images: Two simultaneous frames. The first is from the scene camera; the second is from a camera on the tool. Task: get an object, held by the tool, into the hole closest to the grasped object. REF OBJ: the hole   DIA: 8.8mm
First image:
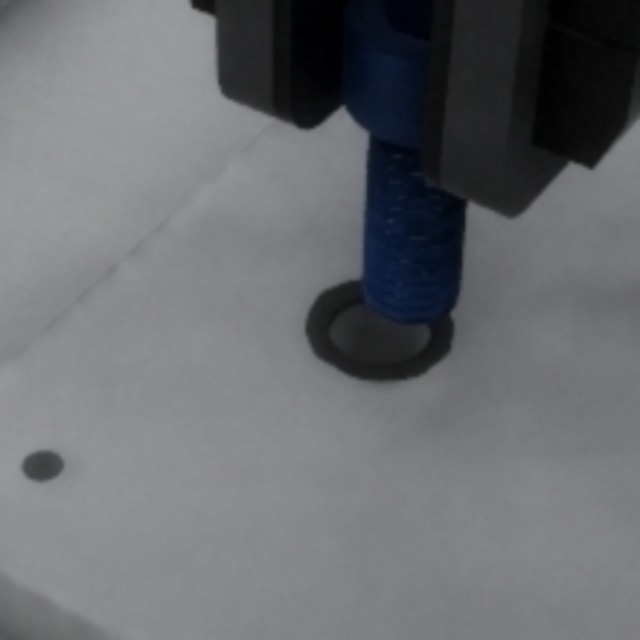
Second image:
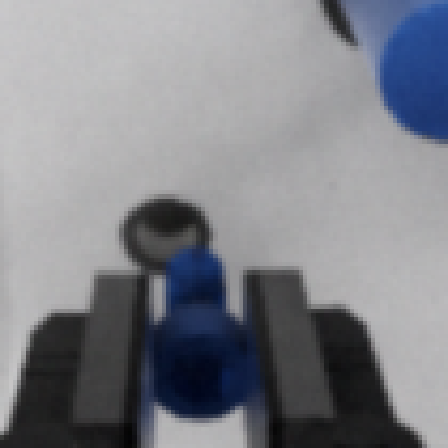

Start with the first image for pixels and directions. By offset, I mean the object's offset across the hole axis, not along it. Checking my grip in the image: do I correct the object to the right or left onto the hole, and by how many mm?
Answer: Left, 2.5 mm

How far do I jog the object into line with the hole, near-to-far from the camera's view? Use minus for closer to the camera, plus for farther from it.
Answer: +3.8 mm
